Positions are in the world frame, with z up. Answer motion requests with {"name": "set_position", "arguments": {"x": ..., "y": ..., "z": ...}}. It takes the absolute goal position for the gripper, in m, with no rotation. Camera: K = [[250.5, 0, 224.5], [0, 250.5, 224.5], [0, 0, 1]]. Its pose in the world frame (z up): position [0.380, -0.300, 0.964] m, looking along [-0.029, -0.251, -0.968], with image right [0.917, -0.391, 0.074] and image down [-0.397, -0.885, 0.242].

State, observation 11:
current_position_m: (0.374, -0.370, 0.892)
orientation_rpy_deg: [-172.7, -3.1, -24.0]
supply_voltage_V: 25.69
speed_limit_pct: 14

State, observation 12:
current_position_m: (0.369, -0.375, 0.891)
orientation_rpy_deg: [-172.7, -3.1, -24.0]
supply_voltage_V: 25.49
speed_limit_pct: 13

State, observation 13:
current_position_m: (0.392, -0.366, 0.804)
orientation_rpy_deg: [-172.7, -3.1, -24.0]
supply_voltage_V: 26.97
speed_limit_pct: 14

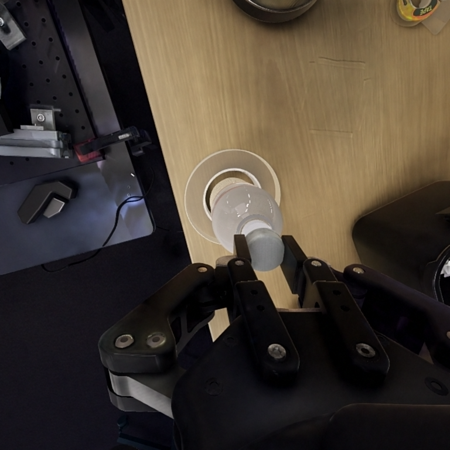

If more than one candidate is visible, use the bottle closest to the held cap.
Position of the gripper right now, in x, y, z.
(0.392, -0.366, 0.804)
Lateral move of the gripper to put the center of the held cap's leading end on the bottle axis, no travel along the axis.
{"name": "set_position", "arguments": {"x": 0.393, "y": -0.362, "z": 0.804}}
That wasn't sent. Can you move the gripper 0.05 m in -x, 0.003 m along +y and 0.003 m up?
{"name": "set_position", "arguments": {"x": 0.342, "y": -0.363, "z": 0.807}}
